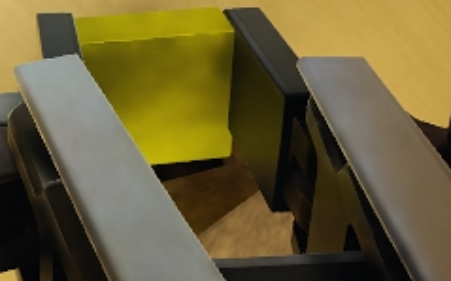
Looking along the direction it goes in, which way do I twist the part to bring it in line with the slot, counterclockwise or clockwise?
Twist it 3° clockwise.

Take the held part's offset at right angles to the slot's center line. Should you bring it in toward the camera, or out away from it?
Out away from it

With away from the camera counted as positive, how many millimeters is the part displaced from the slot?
-8.0 mm

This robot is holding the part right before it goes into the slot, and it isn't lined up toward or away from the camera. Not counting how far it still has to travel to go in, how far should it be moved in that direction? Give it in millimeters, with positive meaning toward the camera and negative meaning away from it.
-8.0 mm

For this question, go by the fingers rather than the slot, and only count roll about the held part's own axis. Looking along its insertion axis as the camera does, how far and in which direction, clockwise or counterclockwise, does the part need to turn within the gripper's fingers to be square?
It needs to turn 6° clockwise in the fingers.

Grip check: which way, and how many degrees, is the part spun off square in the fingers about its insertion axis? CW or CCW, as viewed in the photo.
CCW 6°

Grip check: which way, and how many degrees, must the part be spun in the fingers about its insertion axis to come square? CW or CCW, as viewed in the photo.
CW 6°

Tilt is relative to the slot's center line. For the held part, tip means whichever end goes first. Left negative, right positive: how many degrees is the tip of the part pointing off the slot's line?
-12°

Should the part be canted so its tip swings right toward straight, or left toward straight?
Right

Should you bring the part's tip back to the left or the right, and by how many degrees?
The right, 12°
